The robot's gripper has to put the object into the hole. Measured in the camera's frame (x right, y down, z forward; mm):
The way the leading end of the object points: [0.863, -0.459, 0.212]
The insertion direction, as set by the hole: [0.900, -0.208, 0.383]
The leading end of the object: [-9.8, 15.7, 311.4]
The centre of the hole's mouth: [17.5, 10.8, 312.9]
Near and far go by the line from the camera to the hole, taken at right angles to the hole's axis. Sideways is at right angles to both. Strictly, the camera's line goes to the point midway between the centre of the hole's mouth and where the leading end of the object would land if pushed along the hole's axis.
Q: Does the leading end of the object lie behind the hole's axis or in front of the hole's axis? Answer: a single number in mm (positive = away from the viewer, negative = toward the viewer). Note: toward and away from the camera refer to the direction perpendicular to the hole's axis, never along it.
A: 9

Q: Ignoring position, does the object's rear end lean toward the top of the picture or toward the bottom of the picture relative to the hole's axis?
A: down

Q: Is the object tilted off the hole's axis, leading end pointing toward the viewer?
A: yes

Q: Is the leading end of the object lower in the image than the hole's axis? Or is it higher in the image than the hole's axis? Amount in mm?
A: 2 mm higher
